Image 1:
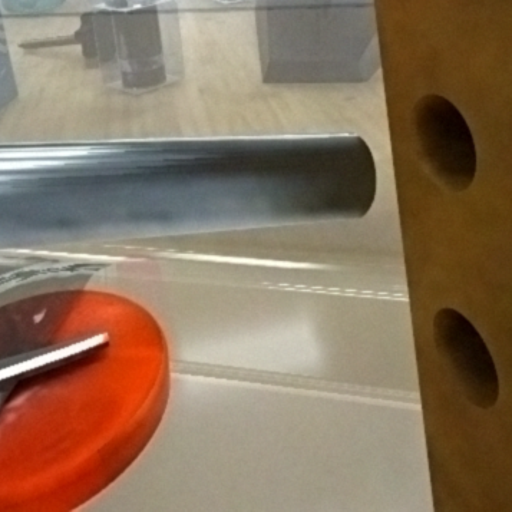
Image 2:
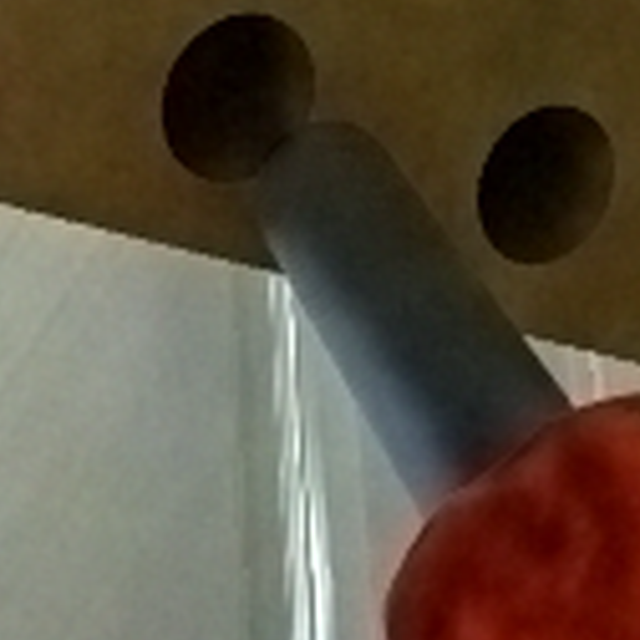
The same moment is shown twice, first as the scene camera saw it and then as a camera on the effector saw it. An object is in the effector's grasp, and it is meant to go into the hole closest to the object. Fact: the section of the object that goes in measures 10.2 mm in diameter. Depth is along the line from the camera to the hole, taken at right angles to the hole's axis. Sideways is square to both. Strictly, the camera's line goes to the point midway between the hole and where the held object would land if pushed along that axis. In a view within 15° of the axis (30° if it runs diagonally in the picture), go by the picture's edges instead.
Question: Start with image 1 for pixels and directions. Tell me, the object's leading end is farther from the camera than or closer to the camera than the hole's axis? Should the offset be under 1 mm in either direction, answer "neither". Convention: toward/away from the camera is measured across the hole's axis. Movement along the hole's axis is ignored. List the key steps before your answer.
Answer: Image 1: leading end at (356, 174), hole at (440, 143)
Image 2: leading end at (322, 189), hole at (239, 97)
Let g be the gap along the axis, d the offset away from image 1's camera, and s the offset downward in image 1
s ≈ 0.8 mm
In image 1 it looks 10.6 mm out along the axis: 0.82 g + 0.57 d = 10.6
In image 2 it looks 0.6 mm across the axis (down is positive): 0.71 d - 0.7 s = 0.6
Solving: g = 11.8 mm, d = 1.6 mm
Answer: farther

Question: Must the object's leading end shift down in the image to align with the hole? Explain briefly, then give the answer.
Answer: Leading end at (356, 174), hole at (440, 143)
Gap along the axis ≈ 11.7 mm
Pushed straight in, it lands at (435, 151)
Its miss has a component of 6.2 px down in the image
Scale that way ≈ 8.13 px/mm
Offset = 6.2 / 8.13 = 0.8 mm
Answer: no

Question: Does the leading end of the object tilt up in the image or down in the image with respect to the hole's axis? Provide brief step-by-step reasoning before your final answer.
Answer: Leading end at (356, 174)
30 mm back along its center line: (99, 189)
If it were straight, that would be at (105, 249)
The difference has a component of 58.4 px up in the image
At about 9.9 px/mm, that's 58.4 / 9.9 = 5.9 mm
Its back end leans asin(5.9 / 30) = 11° that way, so its leading end points down in the image
Answer: down
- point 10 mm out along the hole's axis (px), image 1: (373, 163)
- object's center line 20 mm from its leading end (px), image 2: (416, 336)
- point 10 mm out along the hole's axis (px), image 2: (301, 157)
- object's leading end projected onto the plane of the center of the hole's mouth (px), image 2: (248, 118)

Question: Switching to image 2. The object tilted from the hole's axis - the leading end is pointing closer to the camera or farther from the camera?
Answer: farther

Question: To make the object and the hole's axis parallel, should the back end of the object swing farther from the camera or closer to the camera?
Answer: farther
